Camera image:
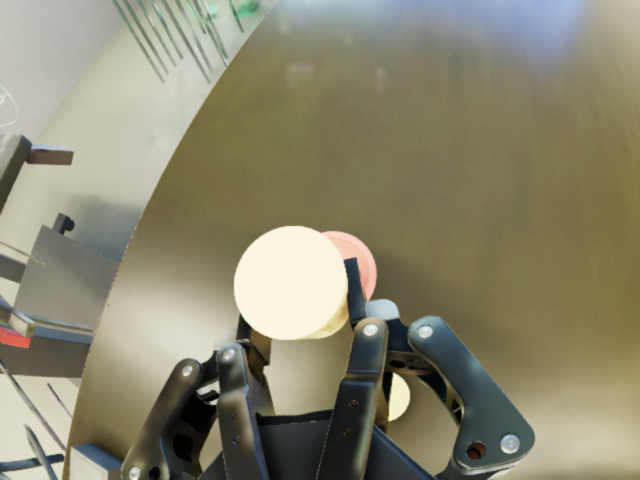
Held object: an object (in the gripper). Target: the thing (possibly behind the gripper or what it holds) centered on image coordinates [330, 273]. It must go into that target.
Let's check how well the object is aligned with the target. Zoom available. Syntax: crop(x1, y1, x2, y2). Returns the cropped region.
crop(220, 200, 440, 420)
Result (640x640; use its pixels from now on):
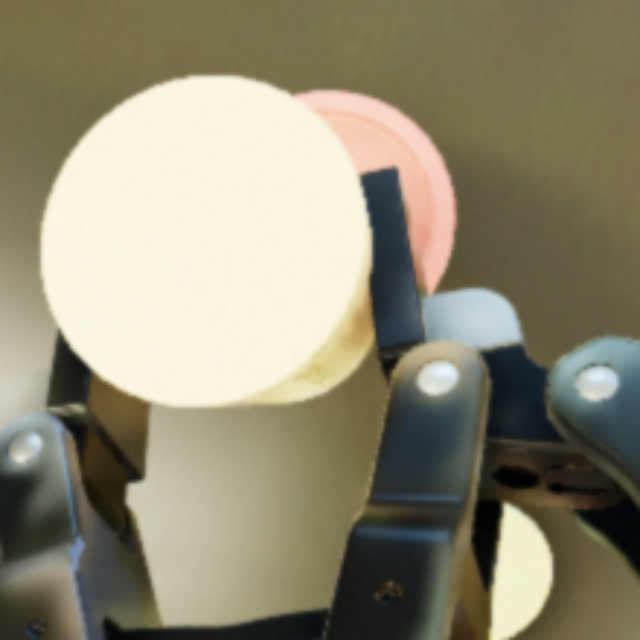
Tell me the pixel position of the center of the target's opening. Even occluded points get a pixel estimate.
(322, 213)
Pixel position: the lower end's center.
(281, 301)
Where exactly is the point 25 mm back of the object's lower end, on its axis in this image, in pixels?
(246, 274)
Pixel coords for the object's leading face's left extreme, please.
(183, 304)
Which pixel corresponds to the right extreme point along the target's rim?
(435, 209)
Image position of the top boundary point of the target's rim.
(321, 108)
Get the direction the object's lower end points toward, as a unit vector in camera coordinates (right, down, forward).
[0.21, 0.35, 0.91]
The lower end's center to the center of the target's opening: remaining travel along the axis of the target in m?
Hard to tell from nearly end-on: roughly 0.0040 to 0.0250 m. A look from the side would help.
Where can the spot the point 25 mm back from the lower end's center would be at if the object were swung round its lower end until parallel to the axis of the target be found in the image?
(258, 278)
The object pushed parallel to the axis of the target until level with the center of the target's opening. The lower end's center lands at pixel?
(293, 314)
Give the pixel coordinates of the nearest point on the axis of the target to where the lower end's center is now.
(313, 192)
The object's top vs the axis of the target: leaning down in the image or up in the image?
up
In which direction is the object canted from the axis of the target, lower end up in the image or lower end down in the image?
down
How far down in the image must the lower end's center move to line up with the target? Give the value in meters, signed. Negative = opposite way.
-0.0207
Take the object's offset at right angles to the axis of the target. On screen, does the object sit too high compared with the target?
No
